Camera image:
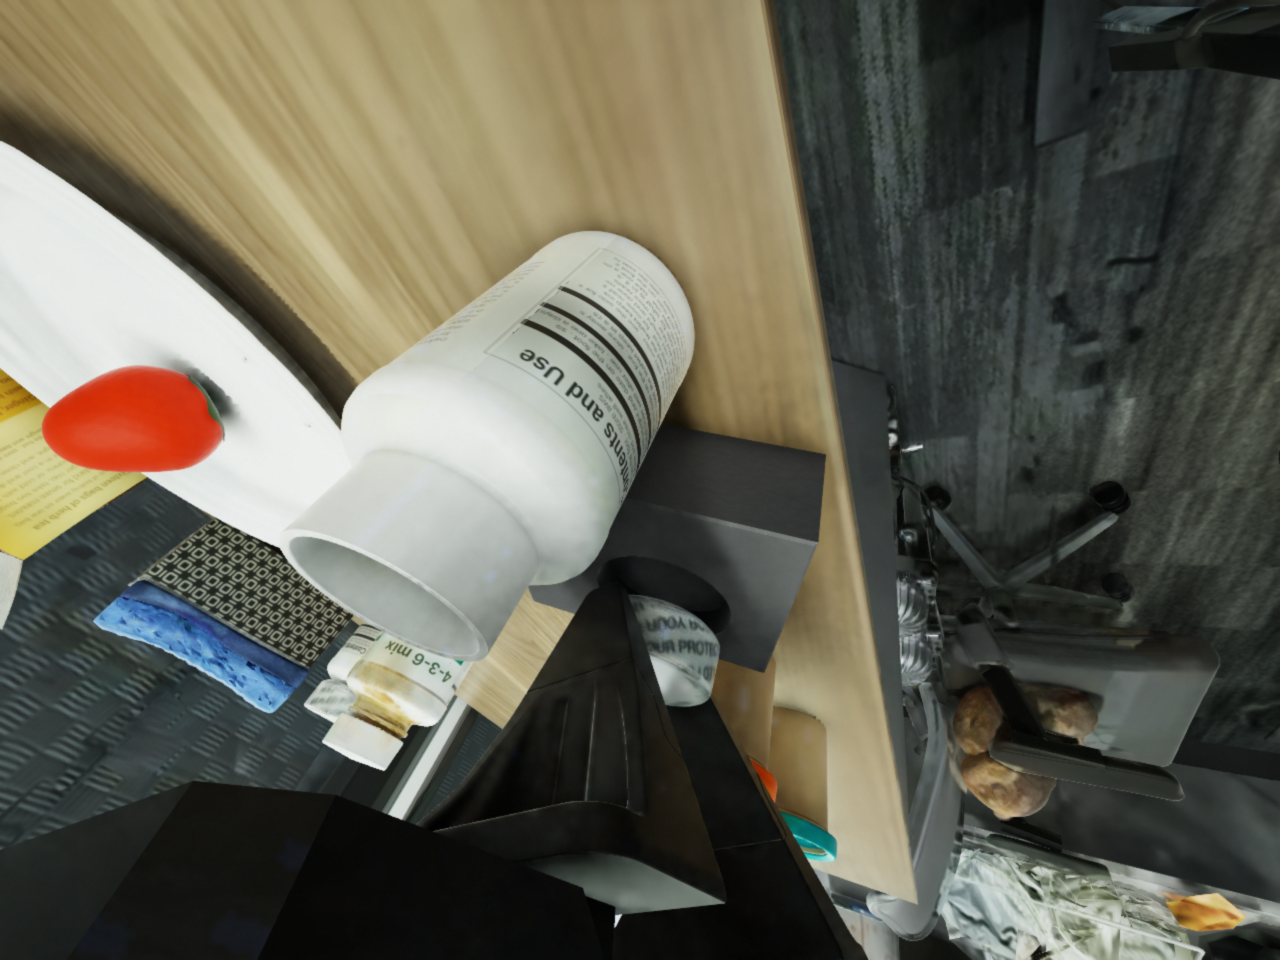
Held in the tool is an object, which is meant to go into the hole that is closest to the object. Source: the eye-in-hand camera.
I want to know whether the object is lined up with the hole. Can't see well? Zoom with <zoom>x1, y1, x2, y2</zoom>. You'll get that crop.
<zoom>510, 450, 800, 740</zoom>
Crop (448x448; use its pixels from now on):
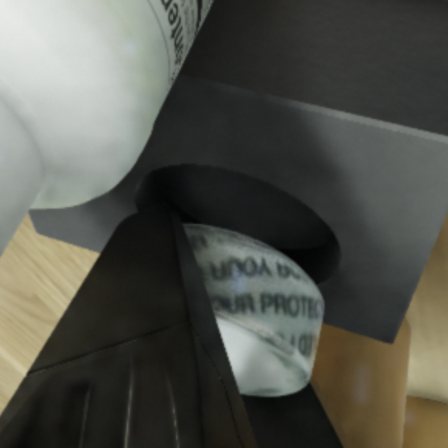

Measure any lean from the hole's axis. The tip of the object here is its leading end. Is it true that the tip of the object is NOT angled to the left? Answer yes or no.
no

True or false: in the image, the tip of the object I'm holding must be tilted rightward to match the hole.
True

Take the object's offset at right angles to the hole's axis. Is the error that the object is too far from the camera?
Yes

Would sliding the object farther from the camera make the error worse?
Yes

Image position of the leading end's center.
[226, 272]

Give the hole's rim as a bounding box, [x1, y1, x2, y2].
[134, 164, 340, 288]

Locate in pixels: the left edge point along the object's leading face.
[135, 241]

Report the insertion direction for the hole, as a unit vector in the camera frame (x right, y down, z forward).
[0.33, -0.69, 0.65]

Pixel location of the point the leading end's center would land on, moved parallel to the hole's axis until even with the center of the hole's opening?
[237, 238]
